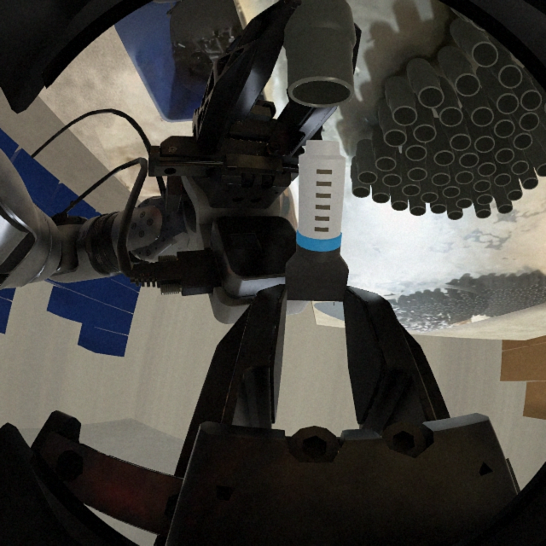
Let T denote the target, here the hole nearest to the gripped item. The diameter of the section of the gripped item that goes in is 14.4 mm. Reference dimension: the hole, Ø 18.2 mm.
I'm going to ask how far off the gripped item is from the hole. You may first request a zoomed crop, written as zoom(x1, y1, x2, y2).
zoom(170, 30, 500, 360)
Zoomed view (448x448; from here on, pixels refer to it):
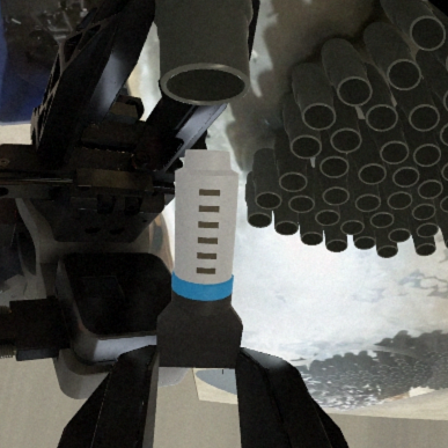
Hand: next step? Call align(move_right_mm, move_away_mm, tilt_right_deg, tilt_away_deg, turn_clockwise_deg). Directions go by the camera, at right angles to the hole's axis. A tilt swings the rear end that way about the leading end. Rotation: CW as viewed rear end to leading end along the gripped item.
align(0.0, -0.6, 2, -20, 0)
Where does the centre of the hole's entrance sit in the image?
(205, 88)
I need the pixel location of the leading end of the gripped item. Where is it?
(207, 150)
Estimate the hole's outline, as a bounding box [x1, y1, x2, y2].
[165, 69, 245, 103]
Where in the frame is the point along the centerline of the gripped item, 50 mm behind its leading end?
(198, 340)
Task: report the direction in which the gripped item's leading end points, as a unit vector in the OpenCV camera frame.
[-0.02, -0.86, -0.51]
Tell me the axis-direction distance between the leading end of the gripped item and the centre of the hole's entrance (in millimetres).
15.9 mm
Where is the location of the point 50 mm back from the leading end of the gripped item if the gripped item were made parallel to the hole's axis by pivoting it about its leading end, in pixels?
(204, 369)
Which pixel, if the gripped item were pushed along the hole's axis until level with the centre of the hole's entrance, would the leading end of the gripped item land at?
(205, 89)
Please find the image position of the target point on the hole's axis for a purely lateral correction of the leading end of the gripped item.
(207, 149)
